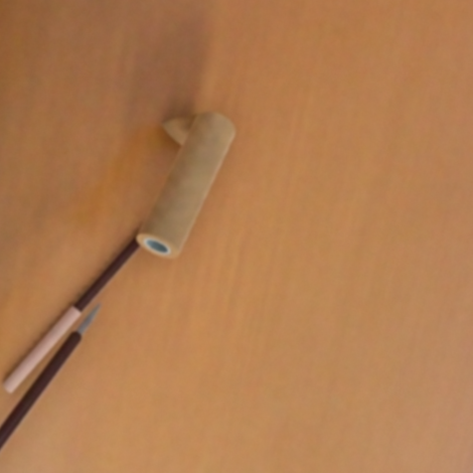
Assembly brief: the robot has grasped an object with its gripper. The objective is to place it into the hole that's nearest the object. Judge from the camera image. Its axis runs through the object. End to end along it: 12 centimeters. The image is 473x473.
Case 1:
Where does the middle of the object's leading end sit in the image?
[101, 302]
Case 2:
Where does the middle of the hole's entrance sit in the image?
[157, 246]
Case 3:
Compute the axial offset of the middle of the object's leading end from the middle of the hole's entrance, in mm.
21
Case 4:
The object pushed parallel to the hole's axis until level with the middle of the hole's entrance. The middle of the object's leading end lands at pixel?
[131, 243]
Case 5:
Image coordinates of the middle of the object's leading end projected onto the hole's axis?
[126, 309]
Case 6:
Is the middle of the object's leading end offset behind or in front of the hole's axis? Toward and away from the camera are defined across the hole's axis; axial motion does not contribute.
behind
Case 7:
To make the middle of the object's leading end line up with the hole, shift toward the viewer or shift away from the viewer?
toward
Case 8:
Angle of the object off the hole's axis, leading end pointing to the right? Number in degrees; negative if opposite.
10
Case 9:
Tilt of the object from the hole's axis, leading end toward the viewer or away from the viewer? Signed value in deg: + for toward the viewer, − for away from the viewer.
-1
